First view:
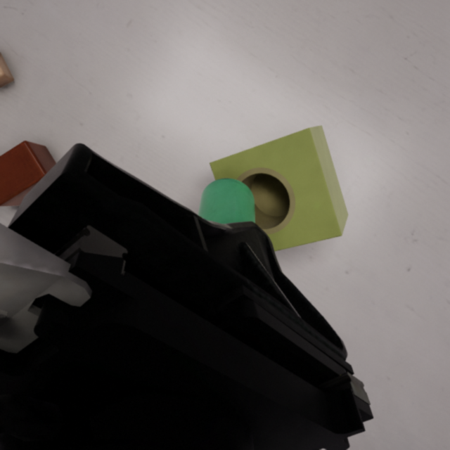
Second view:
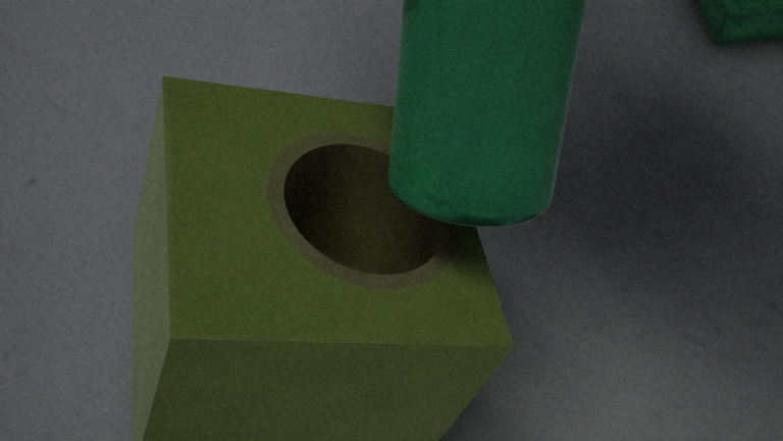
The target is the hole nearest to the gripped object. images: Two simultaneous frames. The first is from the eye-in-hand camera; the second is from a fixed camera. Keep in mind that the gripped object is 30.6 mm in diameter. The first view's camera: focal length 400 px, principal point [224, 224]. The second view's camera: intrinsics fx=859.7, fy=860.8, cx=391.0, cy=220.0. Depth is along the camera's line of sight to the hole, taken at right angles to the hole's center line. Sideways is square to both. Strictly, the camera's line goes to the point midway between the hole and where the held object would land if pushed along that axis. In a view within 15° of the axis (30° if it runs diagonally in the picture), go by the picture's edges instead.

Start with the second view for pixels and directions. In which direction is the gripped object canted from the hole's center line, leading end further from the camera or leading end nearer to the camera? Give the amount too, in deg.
nearer, 16 degrees
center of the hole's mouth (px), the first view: [261, 201]
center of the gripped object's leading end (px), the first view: [227, 200]
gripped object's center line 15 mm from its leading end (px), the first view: [226, 215]
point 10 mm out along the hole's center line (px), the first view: [257, 205]
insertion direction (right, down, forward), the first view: [0.35, -0.25, 0.90]
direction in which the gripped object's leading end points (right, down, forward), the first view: [0.04, -0.57, 0.82]
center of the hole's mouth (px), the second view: [365, 205]
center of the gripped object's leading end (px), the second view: [468, 193]
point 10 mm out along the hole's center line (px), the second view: [382, 171]
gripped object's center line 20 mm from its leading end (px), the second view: [481, 89]
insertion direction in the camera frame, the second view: [-0.33, 0.64, 0.70]
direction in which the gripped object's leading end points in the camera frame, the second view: [-0.08, 0.90, 0.44]
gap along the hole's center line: 13.9 mm
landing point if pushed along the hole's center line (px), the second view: [440, 240]
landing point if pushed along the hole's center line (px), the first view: [235, 196]
